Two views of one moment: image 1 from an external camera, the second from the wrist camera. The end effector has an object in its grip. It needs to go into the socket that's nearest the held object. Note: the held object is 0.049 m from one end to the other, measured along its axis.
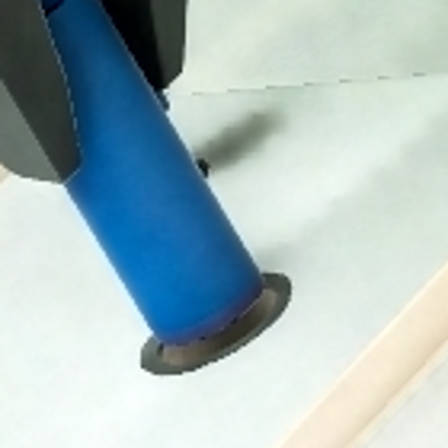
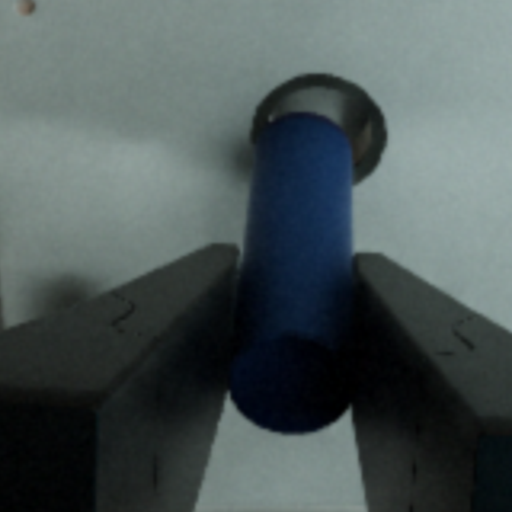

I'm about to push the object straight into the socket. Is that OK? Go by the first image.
No. Shift the object 4.2 mm nearer to the camera. Then push it straight in.
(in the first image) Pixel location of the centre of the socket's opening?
(217, 323)
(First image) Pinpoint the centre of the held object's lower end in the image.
(211, 310)
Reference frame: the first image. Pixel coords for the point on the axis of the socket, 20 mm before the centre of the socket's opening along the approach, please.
(142, 198)
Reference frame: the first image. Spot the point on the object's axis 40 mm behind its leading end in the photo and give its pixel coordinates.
(61, 59)
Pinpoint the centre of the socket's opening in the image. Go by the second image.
(318, 134)
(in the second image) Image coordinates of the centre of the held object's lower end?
(302, 153)
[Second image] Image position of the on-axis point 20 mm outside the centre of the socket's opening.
(315, 212)
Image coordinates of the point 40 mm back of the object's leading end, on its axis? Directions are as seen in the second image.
(293, 332)
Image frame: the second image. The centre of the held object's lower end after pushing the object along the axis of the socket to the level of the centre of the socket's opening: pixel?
(302, 152)
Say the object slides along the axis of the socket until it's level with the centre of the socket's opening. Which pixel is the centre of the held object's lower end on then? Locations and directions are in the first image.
(211, 312)
